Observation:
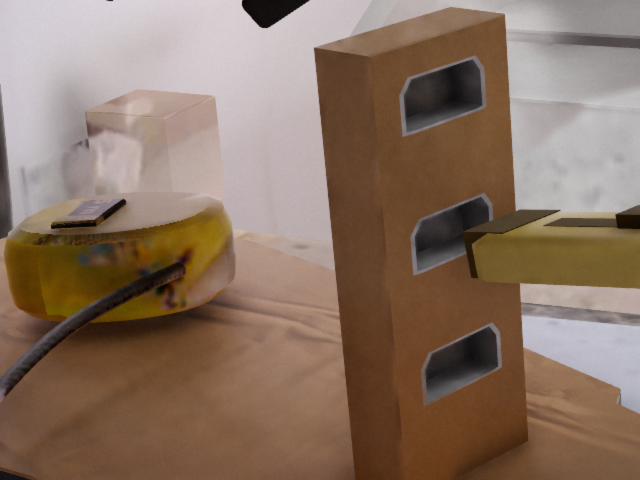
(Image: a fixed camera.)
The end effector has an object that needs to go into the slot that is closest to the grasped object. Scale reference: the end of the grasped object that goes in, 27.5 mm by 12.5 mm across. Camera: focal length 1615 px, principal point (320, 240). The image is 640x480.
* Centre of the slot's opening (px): (453, 232)
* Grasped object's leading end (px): (495, 243)
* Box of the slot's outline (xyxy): [415, 197, 490, 271]
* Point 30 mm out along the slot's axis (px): (537, 255)
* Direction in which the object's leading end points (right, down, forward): [-0.63, -0.02, 0.78]
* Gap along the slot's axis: 15 mm
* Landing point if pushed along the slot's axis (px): (454, 232)

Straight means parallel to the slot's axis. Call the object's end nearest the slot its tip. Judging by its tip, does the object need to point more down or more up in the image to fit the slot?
up

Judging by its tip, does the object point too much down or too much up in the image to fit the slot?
down

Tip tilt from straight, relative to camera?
5° away from the camera.

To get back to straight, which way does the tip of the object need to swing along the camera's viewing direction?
Toward the camera
